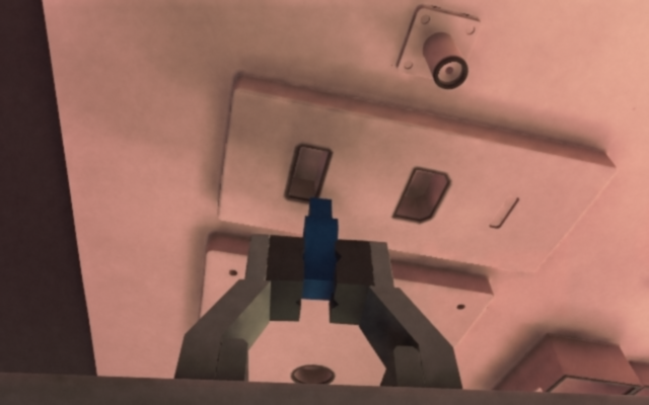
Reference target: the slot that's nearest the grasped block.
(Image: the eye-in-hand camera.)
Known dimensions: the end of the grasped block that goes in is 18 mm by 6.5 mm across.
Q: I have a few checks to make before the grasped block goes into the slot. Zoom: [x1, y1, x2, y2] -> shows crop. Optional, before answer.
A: [190, 100, 440, 350]
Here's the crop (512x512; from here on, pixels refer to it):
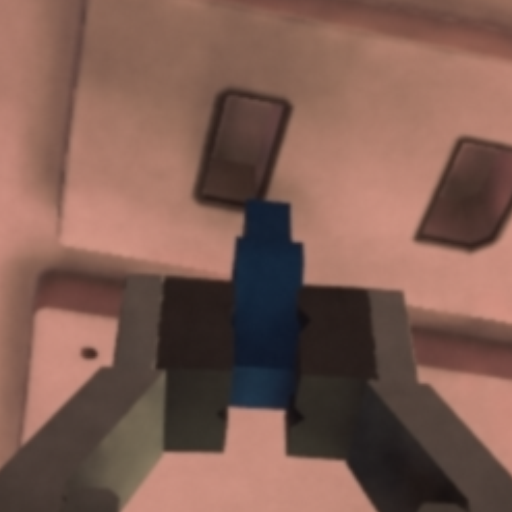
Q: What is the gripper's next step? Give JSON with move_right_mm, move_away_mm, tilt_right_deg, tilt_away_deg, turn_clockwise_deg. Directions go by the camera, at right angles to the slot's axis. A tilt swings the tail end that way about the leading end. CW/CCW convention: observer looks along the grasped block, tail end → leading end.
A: {"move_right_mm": -3.5, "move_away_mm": -9.8, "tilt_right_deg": -1, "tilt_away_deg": -5, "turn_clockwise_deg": 8}
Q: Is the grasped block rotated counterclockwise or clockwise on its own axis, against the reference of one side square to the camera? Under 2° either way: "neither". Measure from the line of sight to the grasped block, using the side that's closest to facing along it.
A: clockwise
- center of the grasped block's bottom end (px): [262, 242]
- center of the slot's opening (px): [241, 154]
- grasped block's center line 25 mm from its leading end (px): [262, 383]
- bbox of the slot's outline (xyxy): [201, 94, 285, 208]
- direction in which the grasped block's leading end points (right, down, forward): [-0.01, -0.72, 0.69]
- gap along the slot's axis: 8.4 mm
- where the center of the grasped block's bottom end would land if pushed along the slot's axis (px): [263, 204]
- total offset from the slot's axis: 10.4 mm
